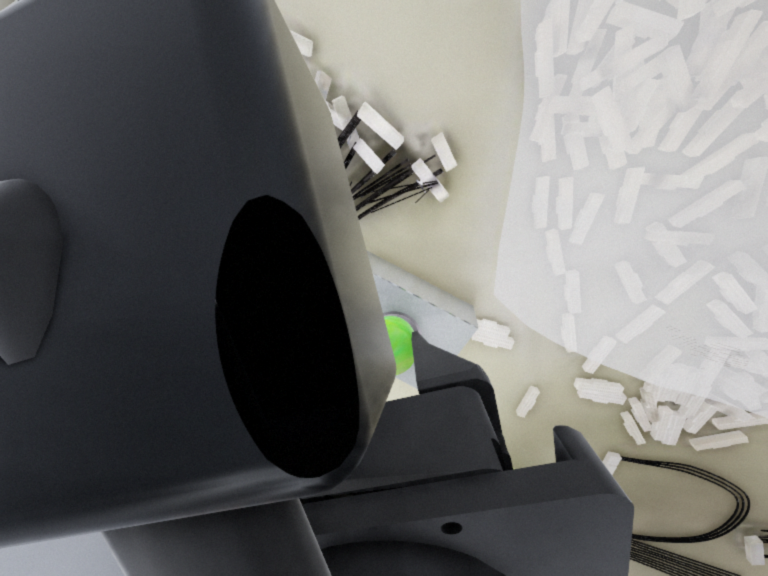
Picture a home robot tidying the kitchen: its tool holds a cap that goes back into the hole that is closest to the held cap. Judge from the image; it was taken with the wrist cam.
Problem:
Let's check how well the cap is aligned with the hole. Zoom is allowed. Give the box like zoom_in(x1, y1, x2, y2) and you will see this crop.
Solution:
zoom_in(340, 270, 450, 380)
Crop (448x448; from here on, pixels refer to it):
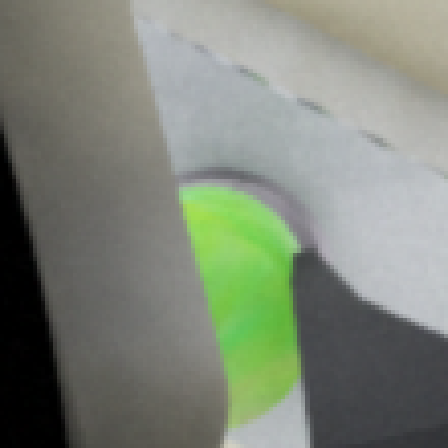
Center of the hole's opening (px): (227, 261)
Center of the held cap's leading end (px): (207, 277)
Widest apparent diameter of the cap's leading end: 198 px
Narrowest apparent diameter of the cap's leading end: 180 px
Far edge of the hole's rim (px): (204, 333)
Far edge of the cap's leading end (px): (182, 362)
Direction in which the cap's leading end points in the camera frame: [0.07, -0.24, 0.97]
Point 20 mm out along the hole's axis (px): (205, 331)
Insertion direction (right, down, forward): [0.20, -0.38, 0.90]
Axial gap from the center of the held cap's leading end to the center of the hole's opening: 17.0 mm
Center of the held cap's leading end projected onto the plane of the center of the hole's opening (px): (225, 221)
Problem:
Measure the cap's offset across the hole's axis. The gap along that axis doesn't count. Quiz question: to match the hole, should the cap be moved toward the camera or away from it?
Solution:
Away from it
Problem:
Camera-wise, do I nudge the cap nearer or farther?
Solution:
farther
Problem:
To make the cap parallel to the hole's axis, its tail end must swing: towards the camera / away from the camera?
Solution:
Away
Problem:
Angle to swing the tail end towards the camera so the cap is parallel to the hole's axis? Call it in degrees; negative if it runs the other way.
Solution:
-10
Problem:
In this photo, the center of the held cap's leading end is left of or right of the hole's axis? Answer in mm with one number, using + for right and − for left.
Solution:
-2.3
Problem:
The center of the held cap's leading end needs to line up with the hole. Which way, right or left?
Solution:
Right
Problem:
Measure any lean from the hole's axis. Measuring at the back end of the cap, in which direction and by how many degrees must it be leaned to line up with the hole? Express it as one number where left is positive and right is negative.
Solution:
+5°
